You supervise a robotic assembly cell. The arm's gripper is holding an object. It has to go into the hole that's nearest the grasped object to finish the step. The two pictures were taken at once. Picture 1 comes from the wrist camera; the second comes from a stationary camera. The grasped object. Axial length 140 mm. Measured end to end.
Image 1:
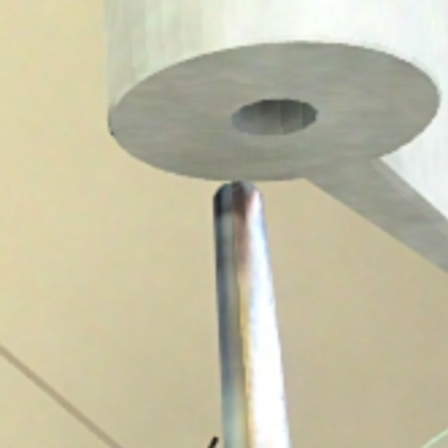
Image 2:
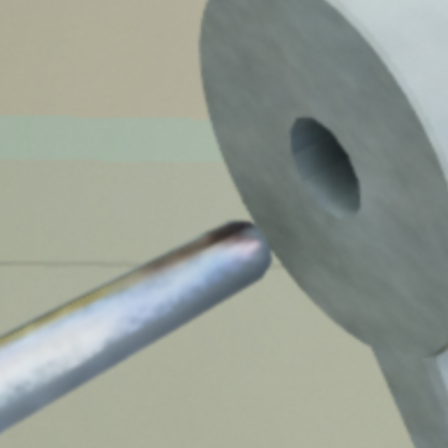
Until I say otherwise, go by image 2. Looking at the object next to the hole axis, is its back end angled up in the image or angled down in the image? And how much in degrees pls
0°
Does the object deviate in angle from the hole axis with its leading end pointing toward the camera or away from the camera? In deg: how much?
0°
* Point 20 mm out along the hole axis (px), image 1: [285, 257]
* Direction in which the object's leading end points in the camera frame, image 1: [-0.04, -0.92, 0.39]
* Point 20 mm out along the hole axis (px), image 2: [160, 255]
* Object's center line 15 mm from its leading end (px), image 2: [139, 307]
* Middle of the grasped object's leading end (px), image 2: [260, 241]
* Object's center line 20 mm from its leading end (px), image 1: [247, 324]
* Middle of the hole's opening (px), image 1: [274, 117]
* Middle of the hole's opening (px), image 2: [324, 168]
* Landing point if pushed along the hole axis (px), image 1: [233, 149]
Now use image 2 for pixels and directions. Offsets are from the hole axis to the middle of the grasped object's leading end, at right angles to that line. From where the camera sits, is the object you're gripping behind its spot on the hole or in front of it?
Behind
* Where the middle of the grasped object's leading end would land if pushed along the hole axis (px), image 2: [302, 218]
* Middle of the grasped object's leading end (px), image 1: [236, 186]
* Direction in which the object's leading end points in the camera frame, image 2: [0.73, -0.42, 0.54]
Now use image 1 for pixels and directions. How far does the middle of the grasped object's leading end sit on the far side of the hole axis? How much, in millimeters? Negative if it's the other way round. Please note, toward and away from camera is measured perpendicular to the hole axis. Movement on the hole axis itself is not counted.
9
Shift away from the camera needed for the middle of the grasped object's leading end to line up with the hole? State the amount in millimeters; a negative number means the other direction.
-9
